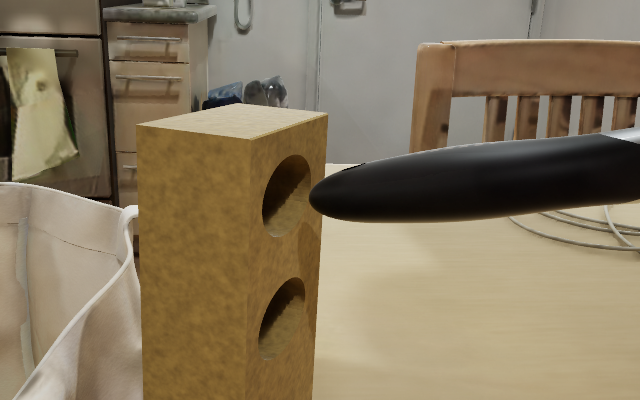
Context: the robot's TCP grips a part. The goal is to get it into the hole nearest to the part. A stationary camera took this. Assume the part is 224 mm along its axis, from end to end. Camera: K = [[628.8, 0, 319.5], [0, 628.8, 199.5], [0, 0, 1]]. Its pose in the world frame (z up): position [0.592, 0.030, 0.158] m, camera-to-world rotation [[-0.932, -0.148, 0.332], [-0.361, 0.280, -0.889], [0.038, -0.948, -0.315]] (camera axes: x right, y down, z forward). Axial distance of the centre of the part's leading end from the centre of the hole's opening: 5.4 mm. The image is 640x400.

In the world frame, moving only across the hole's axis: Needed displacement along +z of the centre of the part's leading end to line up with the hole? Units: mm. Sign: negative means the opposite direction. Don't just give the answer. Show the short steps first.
Move down in the image ≈ 0.2 mm, along [0.00, 0.33, -0.94]
Move farther from the camera ≈ -3.7 mm, along [0.00, -0.94, -0.33]
z: 0.2 × -0.94 + -3.7 × -0.33 = 1.0 mm
Final answer: 1.0
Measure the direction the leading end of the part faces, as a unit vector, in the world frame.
[0.97, 0.02, -0.24]
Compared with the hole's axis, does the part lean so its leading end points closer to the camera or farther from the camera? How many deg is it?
farther, 4 degrees
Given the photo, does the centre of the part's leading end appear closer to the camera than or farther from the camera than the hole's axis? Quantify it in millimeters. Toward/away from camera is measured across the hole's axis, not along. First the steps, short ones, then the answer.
Leading end at (310, 198), hole at (288, 195)
Gap along the axis ≈ 5.4 mm
Pushed straight in, it lands at (293, 195)
Its miss has a component of 4.8 px farther from the camera
Scale that way ≈ 1.31 px/mm
Offset = 4.8 / 1.31 = 3.7 mm
Final answer: farther, 3.7 mm
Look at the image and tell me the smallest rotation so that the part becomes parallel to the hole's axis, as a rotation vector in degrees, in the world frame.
[0, -14, -1]
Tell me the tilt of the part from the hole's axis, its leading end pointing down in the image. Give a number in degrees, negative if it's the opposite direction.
14
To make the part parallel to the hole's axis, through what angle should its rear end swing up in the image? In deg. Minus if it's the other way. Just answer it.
-14
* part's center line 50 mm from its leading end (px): (489, 179)
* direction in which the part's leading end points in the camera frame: [-0.92, 0.09, 0.38]
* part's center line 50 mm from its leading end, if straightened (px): (488, 226)
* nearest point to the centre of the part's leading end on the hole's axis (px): (306, 198)
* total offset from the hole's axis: 3.7 mm
